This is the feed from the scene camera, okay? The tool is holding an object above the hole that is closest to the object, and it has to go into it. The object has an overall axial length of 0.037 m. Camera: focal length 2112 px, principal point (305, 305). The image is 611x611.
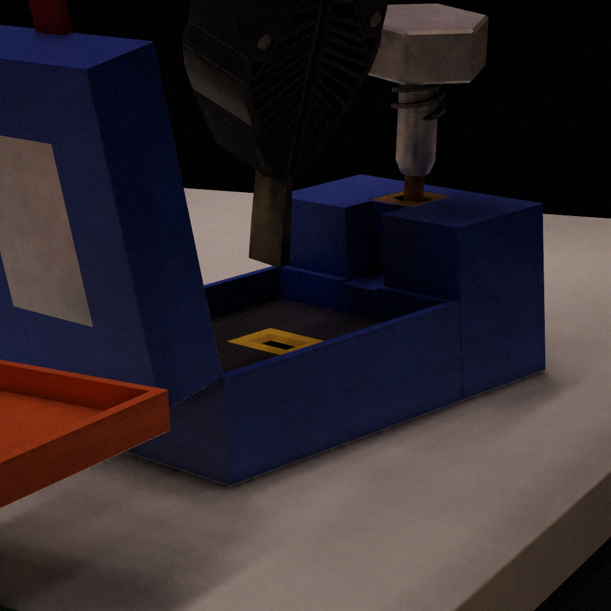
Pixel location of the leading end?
(268, 261)
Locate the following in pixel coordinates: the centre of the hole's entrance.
(278, 341)
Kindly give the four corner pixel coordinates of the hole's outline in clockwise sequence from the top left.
(251, 340), (270, 334), (305, 343), (286, 349)
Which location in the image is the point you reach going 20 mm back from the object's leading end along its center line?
(272, 195)
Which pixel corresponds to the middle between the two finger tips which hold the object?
(258, 157)
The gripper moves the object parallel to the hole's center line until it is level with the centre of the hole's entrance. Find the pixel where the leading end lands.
(273, 343)
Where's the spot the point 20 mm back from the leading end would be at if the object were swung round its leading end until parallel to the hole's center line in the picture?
(265, 193)
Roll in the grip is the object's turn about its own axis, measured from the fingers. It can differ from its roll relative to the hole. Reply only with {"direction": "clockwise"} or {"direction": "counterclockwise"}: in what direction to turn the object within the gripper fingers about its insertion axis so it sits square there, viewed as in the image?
{"direction": "clockwise"}
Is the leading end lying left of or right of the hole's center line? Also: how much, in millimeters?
left, 1.5 mm
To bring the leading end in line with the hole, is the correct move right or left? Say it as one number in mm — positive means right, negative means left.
1.5
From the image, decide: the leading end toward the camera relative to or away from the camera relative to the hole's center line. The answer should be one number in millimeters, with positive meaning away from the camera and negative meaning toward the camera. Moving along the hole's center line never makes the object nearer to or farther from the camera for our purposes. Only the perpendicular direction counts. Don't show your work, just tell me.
-1.2
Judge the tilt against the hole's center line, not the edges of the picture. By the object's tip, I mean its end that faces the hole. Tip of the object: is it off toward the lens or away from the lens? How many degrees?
Away from the lens, 7°
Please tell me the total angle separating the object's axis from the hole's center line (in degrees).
9°
